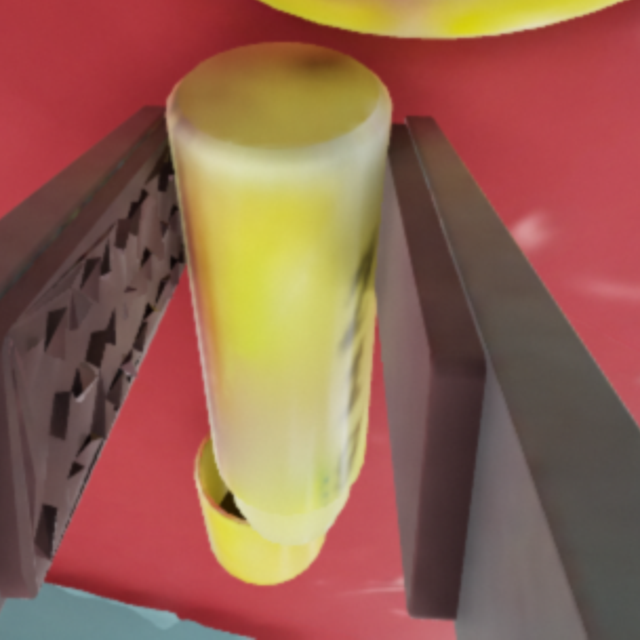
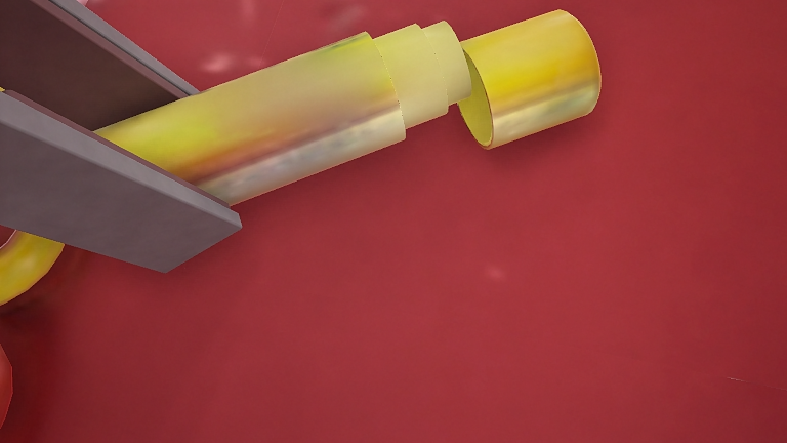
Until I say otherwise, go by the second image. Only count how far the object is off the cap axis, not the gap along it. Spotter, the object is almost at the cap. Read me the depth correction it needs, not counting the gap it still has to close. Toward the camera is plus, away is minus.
-2 mm

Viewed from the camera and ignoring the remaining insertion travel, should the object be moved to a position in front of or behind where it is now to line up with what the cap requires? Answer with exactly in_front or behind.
behind

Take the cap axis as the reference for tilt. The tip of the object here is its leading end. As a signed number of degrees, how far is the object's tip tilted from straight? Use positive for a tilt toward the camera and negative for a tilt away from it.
+3°

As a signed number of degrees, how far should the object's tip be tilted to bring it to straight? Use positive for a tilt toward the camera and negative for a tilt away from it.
-3°

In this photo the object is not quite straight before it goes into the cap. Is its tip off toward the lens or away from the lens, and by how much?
Toward the lens, 3°

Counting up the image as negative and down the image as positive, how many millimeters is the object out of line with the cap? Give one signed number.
-9 mm

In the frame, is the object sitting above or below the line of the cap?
Above

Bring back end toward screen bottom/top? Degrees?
Toward screen top, 2°
